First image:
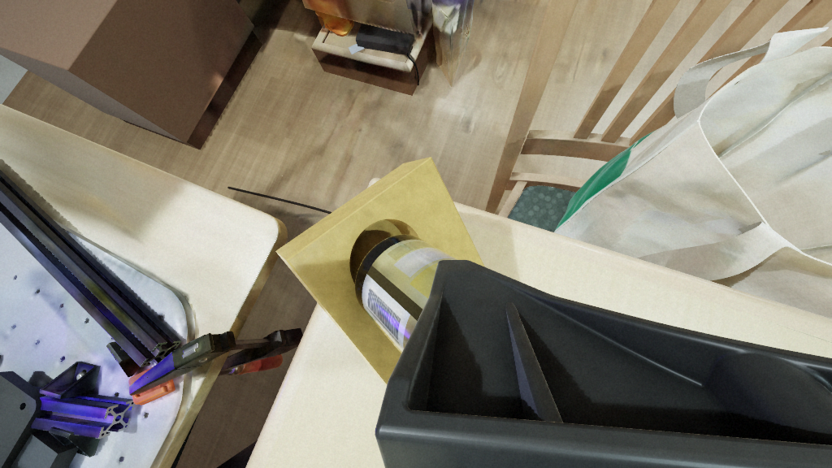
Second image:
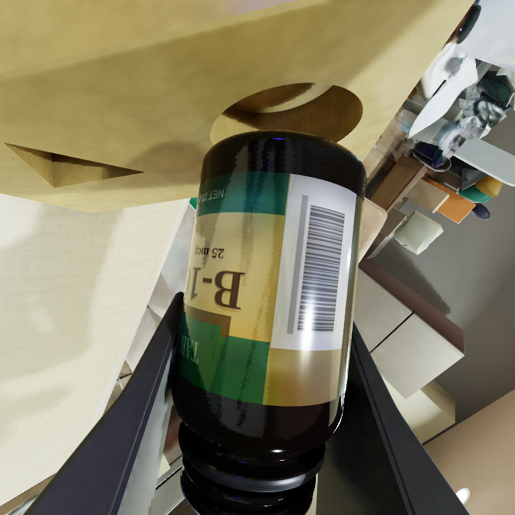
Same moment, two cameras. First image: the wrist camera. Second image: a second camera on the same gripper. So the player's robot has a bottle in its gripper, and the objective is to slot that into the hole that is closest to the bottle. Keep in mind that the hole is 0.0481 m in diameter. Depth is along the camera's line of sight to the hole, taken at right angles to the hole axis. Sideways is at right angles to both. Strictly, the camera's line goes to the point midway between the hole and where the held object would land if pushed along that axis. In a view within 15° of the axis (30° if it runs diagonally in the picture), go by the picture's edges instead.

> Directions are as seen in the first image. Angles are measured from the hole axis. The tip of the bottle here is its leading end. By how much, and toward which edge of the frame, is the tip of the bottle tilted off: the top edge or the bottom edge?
11° toward the top edge
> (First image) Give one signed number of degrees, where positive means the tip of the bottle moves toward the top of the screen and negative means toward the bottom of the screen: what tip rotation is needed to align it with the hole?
-11
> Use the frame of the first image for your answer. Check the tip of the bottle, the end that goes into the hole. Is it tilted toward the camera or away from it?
Toward the camera
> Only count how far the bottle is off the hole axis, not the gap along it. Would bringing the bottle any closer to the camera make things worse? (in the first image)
Yes
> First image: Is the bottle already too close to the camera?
Yes
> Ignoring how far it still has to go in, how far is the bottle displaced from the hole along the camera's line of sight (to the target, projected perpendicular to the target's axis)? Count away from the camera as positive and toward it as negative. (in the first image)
-2.3 mm
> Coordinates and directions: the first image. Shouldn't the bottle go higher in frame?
Yes
